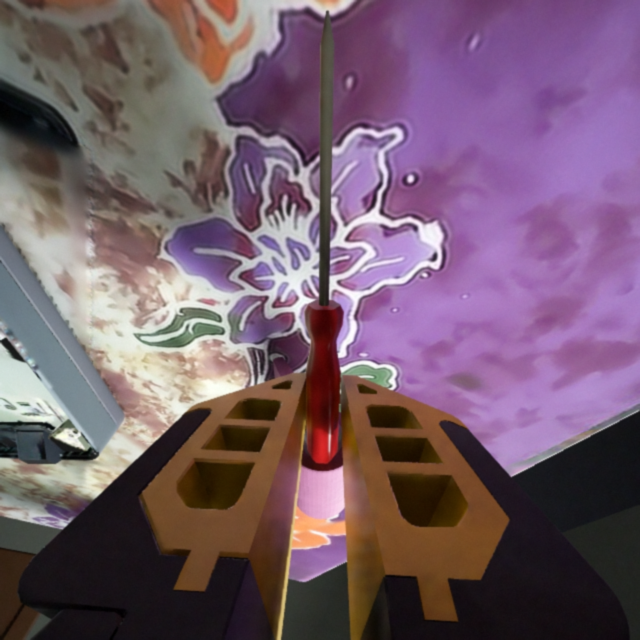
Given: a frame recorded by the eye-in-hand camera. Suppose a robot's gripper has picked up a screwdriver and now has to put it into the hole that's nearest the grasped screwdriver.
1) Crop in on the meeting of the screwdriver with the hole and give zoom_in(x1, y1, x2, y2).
zoom_in(220, 340, 450, 570)
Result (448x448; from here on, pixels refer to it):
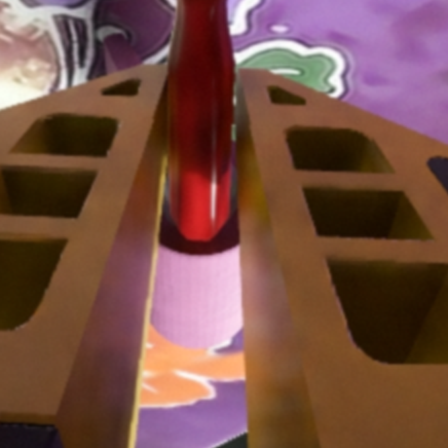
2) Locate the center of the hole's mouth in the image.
(199, 187)
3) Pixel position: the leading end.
(199, 225)
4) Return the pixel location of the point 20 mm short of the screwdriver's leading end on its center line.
(200, 139)
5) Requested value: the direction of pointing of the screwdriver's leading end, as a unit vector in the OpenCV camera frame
[-0.01, 0.92, 0.39]
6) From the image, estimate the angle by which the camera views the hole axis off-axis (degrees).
33
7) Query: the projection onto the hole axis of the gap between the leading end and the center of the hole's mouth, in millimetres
2.6
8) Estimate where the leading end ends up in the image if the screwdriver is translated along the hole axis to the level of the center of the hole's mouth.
(198, 232)
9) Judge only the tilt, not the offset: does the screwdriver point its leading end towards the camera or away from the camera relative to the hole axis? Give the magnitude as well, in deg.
12° towards
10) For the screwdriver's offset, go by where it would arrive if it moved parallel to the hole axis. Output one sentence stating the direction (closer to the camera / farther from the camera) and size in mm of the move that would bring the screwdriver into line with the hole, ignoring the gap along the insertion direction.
Move it 9.5 mm farther from the camera.
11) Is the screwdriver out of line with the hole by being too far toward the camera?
Yes
